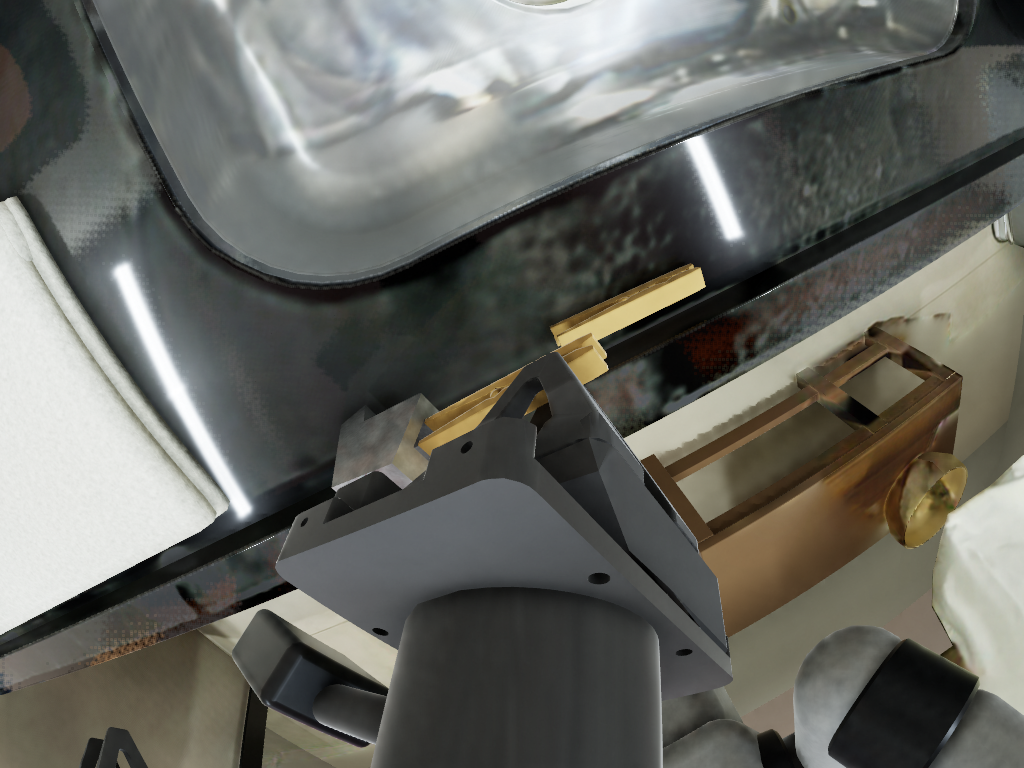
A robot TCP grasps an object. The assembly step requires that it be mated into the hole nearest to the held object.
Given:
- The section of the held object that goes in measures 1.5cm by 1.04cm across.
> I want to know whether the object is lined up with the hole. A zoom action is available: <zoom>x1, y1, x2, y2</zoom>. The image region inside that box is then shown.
<zoom>390, 370, 500, 480</zoom>
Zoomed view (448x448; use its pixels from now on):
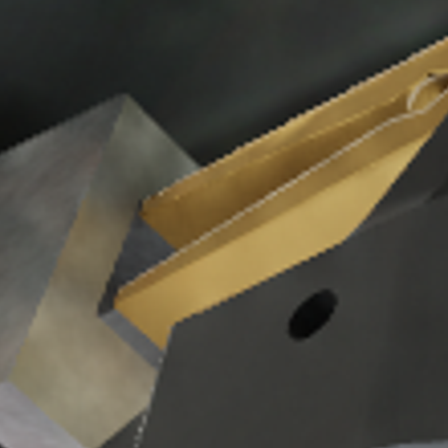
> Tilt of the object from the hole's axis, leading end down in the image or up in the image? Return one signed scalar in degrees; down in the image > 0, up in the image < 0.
4
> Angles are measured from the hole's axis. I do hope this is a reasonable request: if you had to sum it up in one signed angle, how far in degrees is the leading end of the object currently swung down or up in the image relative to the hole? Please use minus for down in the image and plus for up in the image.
-4°
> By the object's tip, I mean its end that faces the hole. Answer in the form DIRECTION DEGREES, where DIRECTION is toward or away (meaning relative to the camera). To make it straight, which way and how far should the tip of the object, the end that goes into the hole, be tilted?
away 4
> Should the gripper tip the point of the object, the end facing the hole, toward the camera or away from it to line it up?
Away from it
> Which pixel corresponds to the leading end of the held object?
(164, 284)
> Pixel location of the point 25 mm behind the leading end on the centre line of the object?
(358, 183)
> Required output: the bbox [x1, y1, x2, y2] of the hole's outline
[95, 199, 211, 385]
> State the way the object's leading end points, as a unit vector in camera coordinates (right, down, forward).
[-0.80, 0.43, 0.42]
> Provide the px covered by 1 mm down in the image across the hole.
10.1
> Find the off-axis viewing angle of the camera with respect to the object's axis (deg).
55 degrees
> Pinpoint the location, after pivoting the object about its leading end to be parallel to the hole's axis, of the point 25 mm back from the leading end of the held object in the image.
(356, 203)
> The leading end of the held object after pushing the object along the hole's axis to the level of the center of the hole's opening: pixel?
(151, 289)
